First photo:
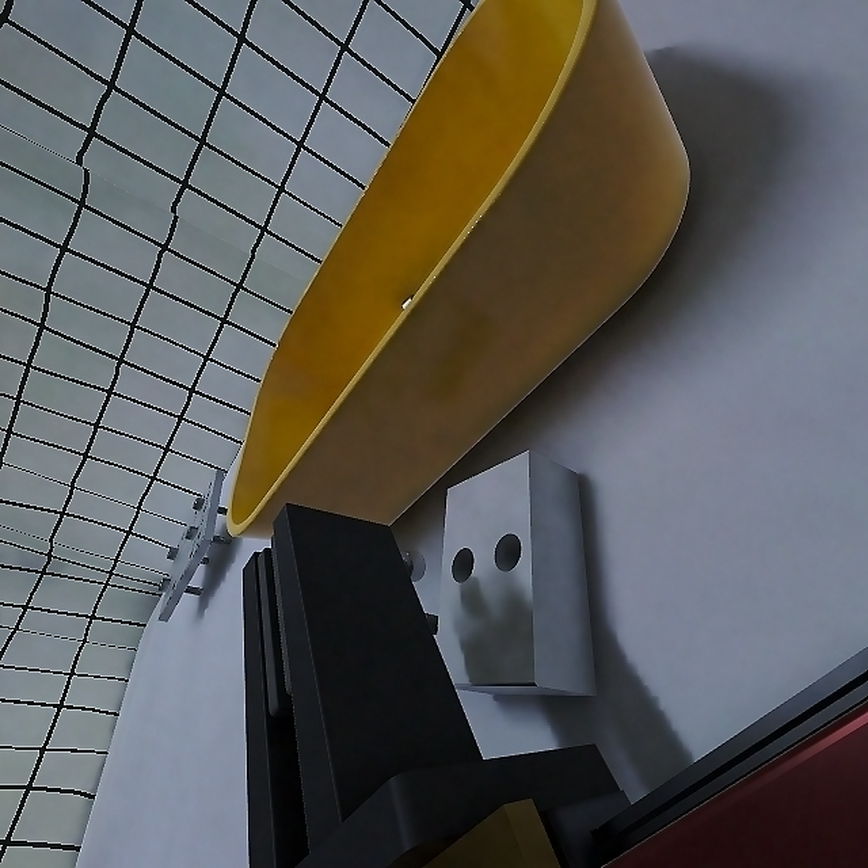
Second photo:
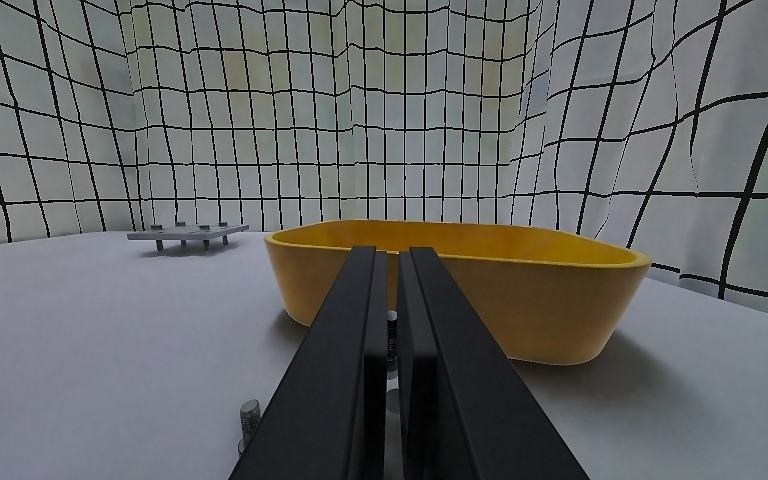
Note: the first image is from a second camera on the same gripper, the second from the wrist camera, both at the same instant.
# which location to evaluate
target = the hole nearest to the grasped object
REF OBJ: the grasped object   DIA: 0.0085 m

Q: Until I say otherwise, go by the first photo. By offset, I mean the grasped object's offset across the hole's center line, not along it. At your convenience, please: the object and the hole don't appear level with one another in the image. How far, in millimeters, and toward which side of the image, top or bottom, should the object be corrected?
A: Toward the top, 4 mm

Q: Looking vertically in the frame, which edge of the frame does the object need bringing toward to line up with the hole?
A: The top edge

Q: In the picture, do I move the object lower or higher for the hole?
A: Move it higher in the picture.

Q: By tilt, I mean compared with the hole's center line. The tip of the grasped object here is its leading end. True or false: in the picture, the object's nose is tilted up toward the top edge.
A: True

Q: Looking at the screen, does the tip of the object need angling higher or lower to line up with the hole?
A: Lower

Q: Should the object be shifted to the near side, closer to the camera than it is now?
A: Yes

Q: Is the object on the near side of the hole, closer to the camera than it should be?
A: No

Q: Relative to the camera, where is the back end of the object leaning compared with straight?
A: Toward the camera

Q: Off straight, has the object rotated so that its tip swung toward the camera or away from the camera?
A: Away from the camera
